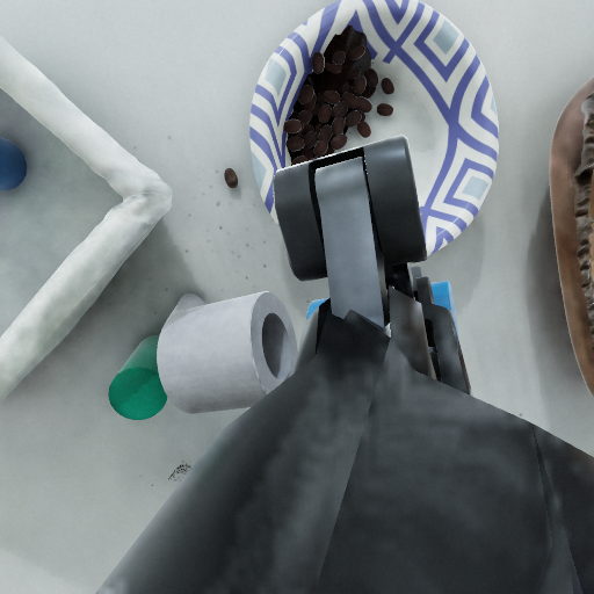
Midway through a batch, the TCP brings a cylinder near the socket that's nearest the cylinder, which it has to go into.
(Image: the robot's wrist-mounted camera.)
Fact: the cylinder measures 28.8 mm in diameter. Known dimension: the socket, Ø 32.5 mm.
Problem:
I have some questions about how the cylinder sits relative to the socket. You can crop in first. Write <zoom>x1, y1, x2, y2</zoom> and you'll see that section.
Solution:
<zoom>190, 190, 480, 480</zoom>
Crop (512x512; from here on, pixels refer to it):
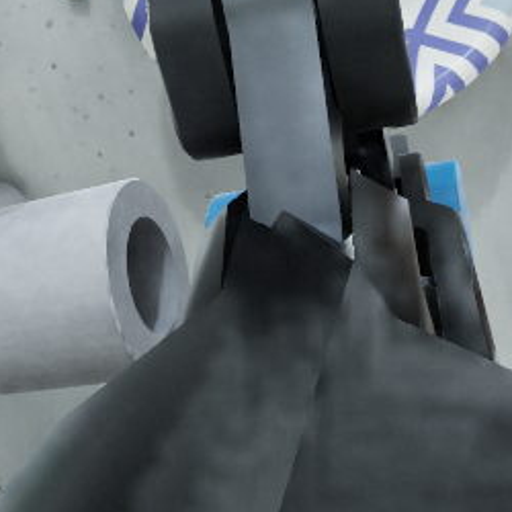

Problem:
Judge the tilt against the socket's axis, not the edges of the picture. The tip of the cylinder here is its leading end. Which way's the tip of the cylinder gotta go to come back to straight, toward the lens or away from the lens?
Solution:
Toward

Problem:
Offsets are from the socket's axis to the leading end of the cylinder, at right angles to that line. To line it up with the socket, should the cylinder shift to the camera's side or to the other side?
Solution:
the camera's side

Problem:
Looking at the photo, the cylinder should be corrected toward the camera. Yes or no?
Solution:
Yes

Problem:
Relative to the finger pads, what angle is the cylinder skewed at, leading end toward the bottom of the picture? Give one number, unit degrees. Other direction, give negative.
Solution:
1

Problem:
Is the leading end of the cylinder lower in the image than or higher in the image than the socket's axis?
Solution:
Higher

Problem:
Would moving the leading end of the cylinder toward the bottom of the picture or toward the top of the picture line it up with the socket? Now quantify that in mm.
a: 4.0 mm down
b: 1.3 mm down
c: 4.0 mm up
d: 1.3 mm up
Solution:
a
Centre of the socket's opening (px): [154, 274]
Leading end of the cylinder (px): [226, 247]
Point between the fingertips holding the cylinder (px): [377, 212]
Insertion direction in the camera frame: [-0.92, 0.20, 0.34]
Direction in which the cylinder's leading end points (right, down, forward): [-0.90, 0.14, 0.42]
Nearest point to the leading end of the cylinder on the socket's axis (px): [224, 262]
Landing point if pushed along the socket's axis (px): [157, 259]
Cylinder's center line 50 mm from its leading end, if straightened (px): [419, 212]
